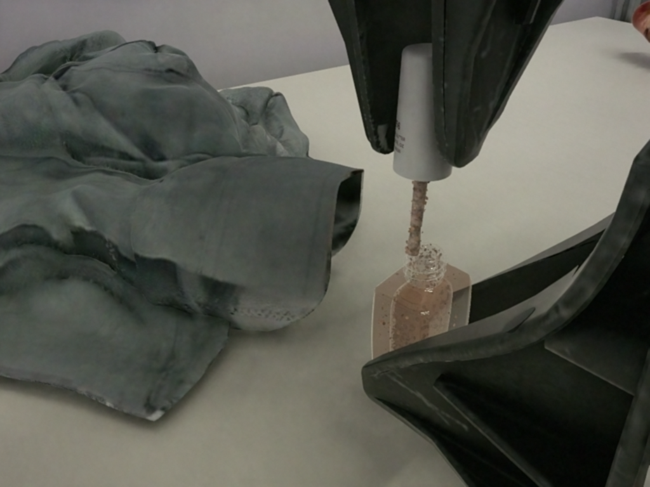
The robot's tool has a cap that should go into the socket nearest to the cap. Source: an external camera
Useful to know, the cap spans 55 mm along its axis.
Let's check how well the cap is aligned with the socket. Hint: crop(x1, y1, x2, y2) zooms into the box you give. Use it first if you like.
crop(340, 150, 490, 300)
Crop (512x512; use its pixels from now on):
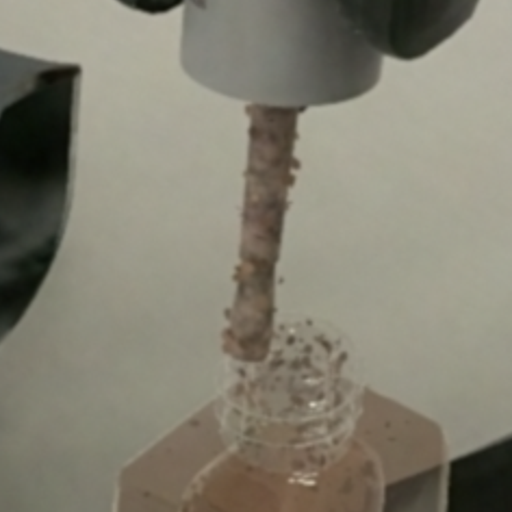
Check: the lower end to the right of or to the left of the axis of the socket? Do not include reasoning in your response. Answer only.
left
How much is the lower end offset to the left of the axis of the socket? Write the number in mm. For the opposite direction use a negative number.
3.7
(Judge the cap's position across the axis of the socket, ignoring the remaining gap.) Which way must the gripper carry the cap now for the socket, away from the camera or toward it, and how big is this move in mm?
Away from the camera, 4.0 mm.
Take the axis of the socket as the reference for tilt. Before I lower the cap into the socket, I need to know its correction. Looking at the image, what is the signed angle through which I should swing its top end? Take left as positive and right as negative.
2.6°
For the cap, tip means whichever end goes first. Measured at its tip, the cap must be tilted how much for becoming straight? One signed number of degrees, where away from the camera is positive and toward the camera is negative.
+2.8°
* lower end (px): [244, 358]
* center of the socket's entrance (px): [292, 344]
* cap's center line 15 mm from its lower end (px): [262, 190]
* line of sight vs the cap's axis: 59.0°
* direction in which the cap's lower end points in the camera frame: [-0.02, 0.86, 0.51]
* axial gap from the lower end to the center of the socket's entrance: 1.0 mm
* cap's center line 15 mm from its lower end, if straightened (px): [253, 193]
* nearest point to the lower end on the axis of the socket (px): [293, 334]
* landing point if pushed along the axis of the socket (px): [243, 369]
